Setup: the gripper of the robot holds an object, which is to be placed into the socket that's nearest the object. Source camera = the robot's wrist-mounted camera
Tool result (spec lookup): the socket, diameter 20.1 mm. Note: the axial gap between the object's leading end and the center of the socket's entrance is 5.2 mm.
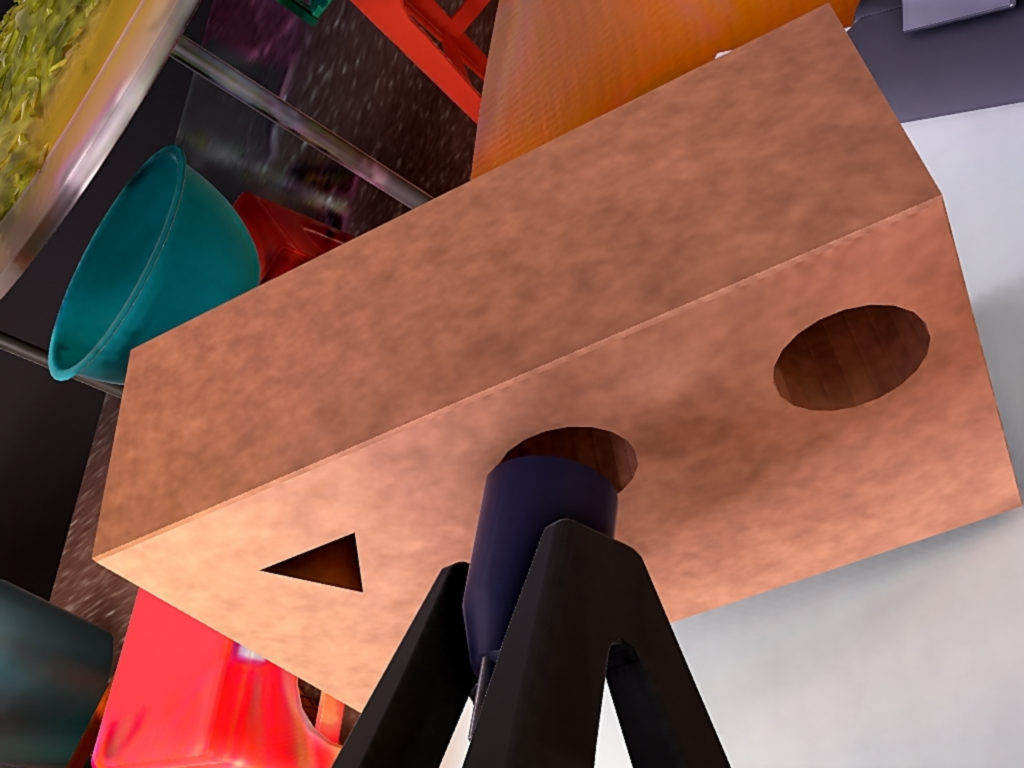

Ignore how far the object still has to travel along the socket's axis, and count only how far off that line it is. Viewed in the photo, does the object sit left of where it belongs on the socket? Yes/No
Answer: Yes
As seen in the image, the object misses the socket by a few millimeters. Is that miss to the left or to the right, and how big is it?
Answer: To the left, 2.7 mm
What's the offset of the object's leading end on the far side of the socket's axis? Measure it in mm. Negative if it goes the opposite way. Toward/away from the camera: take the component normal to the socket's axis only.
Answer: -2.5
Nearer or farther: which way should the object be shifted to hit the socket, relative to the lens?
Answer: Farther
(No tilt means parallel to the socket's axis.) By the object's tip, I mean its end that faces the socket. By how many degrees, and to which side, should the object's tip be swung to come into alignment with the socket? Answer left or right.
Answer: 15 degrees, left
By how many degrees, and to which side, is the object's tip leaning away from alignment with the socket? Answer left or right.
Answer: 15 degrees, right
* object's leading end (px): [551, 495]
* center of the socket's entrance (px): [566, 471]
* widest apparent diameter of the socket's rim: 143 px
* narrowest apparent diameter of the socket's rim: 83 px
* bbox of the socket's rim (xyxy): [496, 426, 637, 512]
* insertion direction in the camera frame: [-0.10, -0.75, 0.65]
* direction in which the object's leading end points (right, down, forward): [0.15, -0.77, 0.63]
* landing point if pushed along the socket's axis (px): [546, 464]
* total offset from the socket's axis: 3.7 mm
